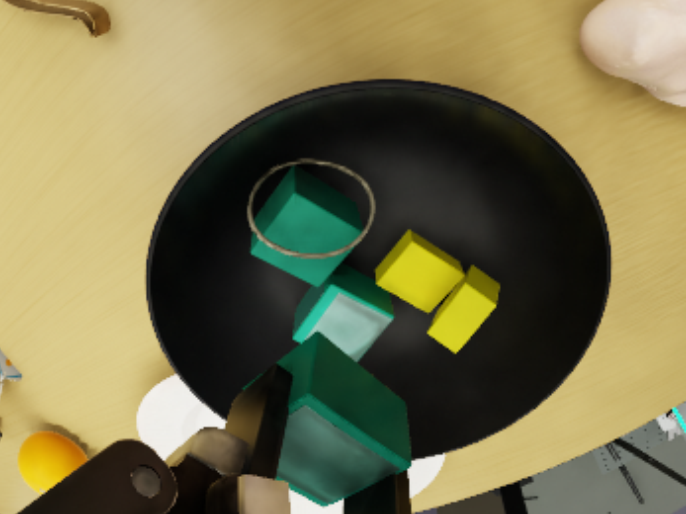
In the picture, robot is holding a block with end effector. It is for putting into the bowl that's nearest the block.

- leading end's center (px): [323, 396]
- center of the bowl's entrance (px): [385, 340]
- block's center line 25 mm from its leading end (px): [317, 457]
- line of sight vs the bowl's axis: 43 deg
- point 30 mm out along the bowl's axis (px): [392, 408]
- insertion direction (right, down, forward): [0.00, -0.53, 0.85]
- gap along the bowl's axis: 18.6 mm
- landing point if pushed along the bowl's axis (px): [326, 356]
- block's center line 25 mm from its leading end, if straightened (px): [320, 461]

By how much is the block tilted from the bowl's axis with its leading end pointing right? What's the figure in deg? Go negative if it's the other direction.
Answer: 1

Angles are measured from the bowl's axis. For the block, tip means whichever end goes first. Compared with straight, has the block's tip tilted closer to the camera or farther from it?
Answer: Farther from the camera.

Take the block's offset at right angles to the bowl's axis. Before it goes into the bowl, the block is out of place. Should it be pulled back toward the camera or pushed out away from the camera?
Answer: Pulled back
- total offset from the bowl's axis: 22.3 mm
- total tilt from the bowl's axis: 6 deg
